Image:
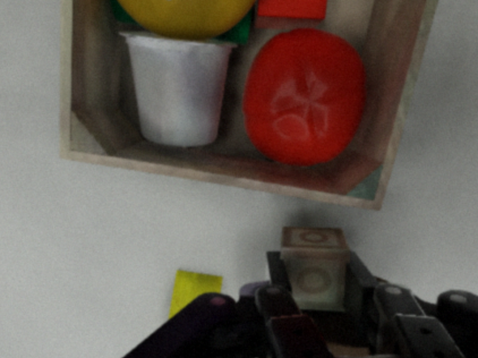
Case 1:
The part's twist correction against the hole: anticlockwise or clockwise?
The twist correction is anticlockwise.
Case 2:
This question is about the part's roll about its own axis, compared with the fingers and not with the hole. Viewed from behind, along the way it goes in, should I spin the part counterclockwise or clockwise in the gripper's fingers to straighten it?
counterclockwise
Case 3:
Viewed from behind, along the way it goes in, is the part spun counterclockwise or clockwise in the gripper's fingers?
clockwise
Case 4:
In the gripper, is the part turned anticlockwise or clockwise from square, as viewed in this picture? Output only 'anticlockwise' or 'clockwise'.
clockwise
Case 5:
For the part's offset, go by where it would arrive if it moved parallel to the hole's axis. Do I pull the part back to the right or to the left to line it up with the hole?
right
